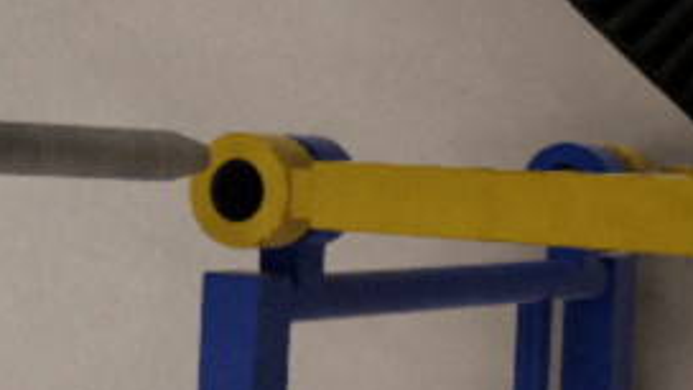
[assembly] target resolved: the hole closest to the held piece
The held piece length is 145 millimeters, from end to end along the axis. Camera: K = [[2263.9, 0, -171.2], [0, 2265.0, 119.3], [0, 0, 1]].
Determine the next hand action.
Tilt the held piece's rear end 16° toward the viewer, pivoting on its leading end. Shift the held piece 3.9 mm toward the bottom of the picture. Then slide it straight in.
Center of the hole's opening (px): [236, 190]
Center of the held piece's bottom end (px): [201, 157]
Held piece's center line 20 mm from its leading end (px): [65, 151]
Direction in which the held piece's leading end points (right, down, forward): [0.86, 0.05, 0.52]
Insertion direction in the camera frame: [0.68, 0.02, 0.73]
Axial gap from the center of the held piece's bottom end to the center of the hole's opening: 7.6 mm
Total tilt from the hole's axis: 16°
